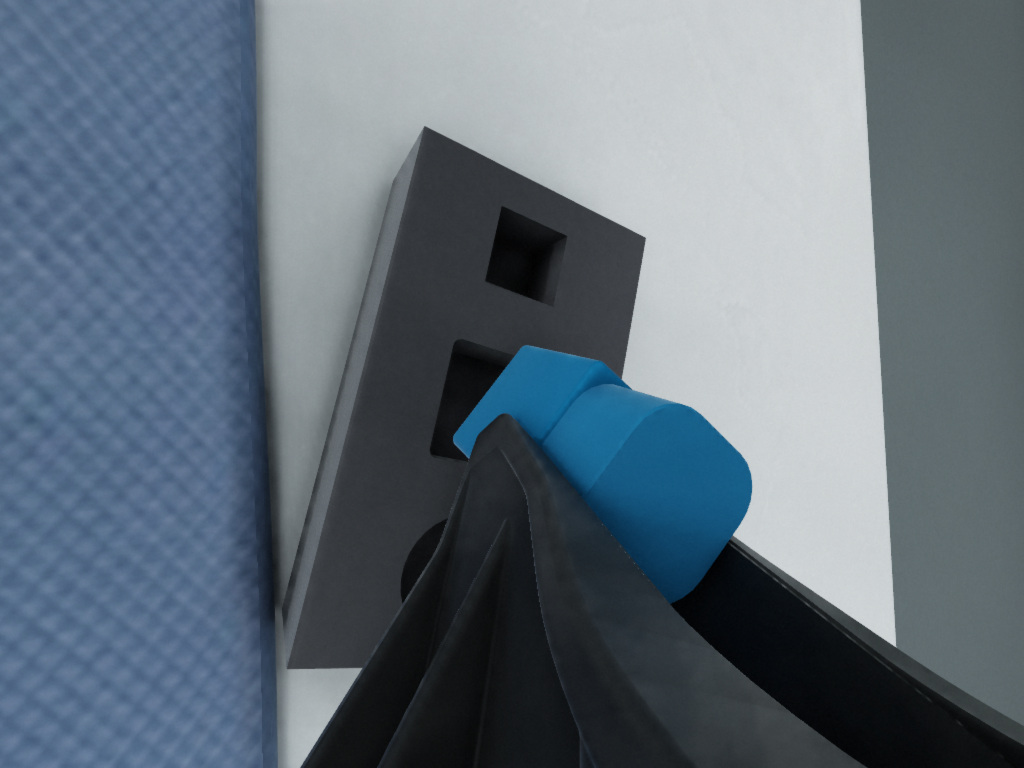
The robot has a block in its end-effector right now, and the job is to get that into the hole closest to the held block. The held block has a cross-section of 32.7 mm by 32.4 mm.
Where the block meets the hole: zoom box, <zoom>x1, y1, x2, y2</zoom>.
<zoom>400, 230, 840, 670</zoom>
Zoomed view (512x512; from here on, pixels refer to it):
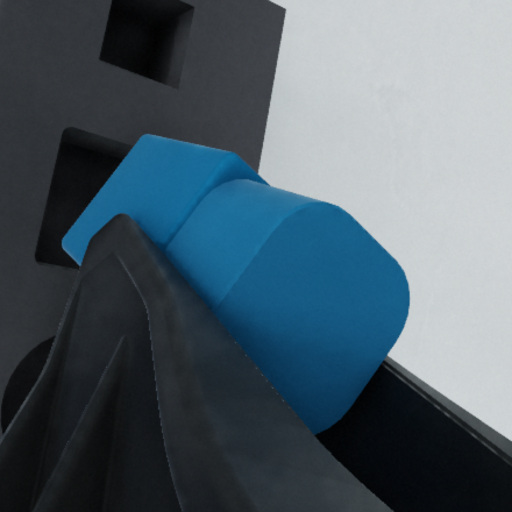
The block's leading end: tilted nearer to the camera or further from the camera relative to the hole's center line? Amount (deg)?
further, 6.3°
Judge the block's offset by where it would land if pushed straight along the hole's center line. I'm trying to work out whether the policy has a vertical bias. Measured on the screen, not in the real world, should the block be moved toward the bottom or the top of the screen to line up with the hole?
Top
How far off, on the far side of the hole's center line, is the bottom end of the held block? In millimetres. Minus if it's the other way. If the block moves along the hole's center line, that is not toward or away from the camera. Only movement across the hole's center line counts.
-2.1
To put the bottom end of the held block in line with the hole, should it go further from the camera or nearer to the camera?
further
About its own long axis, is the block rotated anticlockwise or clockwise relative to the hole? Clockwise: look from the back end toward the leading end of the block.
clockwise
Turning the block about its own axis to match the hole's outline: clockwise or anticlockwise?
anticlockwise
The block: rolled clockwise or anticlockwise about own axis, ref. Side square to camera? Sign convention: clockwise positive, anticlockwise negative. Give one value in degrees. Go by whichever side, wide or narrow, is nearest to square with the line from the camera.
7.8
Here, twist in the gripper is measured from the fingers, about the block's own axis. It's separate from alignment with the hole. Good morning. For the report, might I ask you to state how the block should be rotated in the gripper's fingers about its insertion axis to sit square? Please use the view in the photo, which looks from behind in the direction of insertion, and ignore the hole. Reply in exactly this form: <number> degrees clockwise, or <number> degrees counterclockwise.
15.4 degrees counterclockwise
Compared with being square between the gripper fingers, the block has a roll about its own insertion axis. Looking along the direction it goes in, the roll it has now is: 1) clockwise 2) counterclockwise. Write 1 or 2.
1
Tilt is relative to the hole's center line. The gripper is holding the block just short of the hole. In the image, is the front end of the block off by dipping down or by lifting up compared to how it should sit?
up
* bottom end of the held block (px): x=153, y=228
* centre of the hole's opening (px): x=112, y=208
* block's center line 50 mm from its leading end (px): x=280, y=301
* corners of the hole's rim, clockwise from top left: x=64, y=124, x=181, y=160, x=156, y=287, x=32, y=263
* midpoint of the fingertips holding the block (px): x=181, y=252
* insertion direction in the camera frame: [-0.46, 0.04, 0.89]
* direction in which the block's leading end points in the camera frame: [-0.34, -0.14, 0.93]
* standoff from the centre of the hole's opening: 27.6 mm
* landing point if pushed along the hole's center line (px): x=104, y=224
